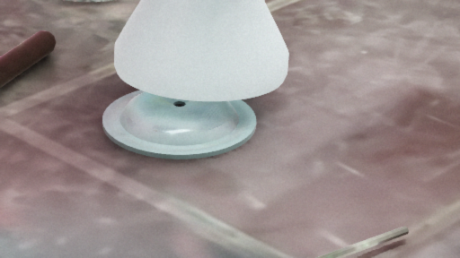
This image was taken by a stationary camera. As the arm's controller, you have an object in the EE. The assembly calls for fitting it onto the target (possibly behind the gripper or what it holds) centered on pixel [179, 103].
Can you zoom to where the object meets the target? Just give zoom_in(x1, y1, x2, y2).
zoom_in(100, 0, 350, 250)
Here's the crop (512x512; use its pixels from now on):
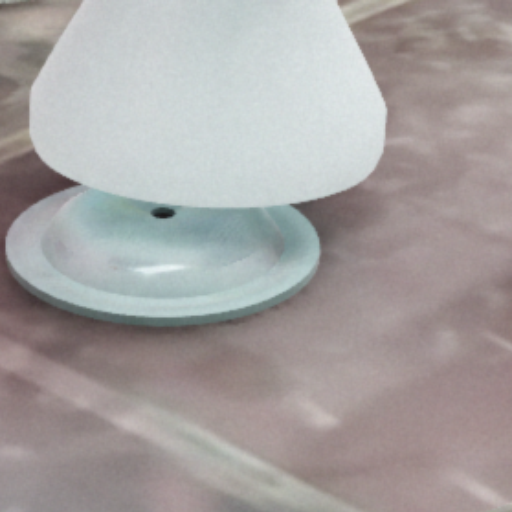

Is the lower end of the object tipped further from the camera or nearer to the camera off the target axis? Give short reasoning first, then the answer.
Lower end at (206, 146)
20 mm back along its center line: (212, 29)
If it were straight, that would be at (207, 33)
The difference has a component of 4.5 px further from the camera
At about 2.44 px/mm, that's 4.5 / 2.44 = 1.8 mm
Its top leans asin(1.8 / 20) = 5° that way, so its lower end points nearer to the camera
Final answer: Nearer

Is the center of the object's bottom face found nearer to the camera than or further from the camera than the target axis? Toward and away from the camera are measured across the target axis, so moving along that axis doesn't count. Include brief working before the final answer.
Lower end at (206, 146), target at (163, 212)
Gap along the axis ≈ 4.9 mm
Pushed straight on, it lands at (205, 173)
Its miss has a component of 40.3 px further from the camera
Scale that way ≈ 2.69 px/mm
Offset = 40.3 / 2.69 = 15.0 mm
Final answer: Further

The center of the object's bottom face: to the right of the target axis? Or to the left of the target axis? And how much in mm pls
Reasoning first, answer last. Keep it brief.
Lower end at (206, 146), target at (163, 212)
Gap along the axis ≈ 4.9 mm
Pushed straight on, it lands at (205, 173)
Its miss has a component of 42.5 px to the right
Scale that way ≈ 6.16 px/mm
Offset = 42.5 / 6.16 = 6.9 mm
Final answer: 6.9 mm right

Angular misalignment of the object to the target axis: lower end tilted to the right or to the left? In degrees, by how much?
2° left

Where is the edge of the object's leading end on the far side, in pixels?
(205, 89)

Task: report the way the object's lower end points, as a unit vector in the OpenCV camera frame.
[-0.05, 0.93, 0.37]

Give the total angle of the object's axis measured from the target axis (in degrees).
6
